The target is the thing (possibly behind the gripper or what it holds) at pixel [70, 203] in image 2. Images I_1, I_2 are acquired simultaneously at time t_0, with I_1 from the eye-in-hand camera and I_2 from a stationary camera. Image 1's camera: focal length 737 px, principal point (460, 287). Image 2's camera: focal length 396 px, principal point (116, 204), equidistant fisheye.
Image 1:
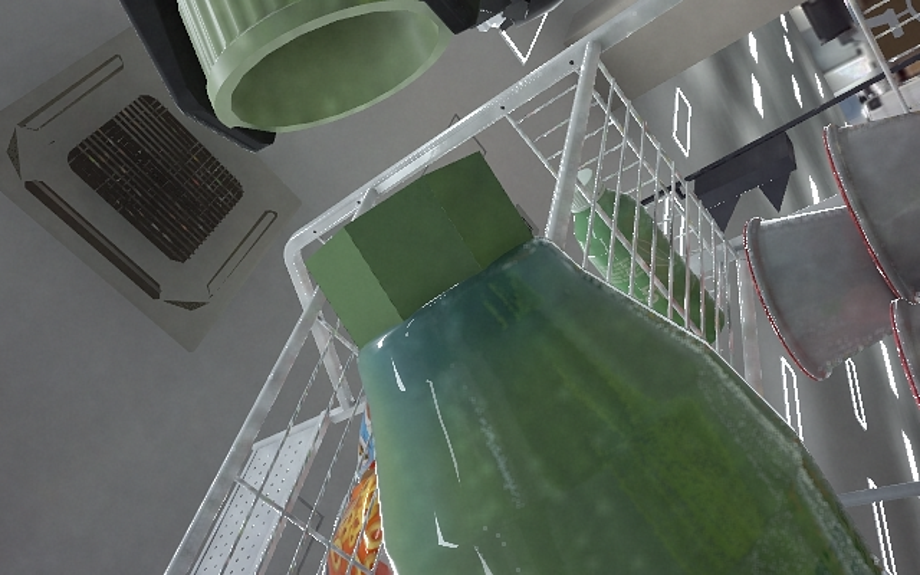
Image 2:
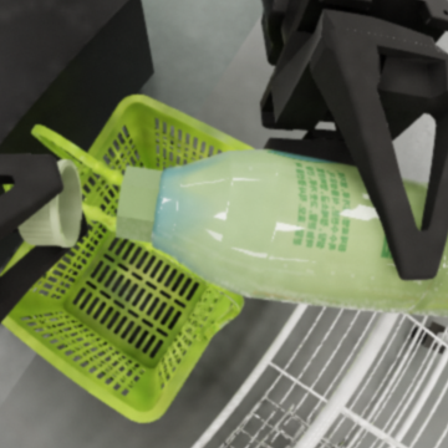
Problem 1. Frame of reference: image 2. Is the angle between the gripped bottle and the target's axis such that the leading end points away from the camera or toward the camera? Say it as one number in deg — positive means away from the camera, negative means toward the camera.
-3
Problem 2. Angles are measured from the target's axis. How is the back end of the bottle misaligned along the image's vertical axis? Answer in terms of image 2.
Tilted down
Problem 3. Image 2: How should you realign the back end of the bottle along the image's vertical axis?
Tilt it up
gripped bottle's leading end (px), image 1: (395, 210)
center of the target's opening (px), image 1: (337, 73)
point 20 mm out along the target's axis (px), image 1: (398, 214)
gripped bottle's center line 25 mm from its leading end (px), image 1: (502, 376)
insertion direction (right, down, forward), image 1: [-0.40, -0.91, 0.07]
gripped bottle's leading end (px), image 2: (122, 202)
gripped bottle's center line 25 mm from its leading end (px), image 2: (192, 213)
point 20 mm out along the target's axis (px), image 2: (124, 202)
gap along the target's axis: 19.4 mm
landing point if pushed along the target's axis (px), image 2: (70, 203)
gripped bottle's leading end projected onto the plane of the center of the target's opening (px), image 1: (336, 73)
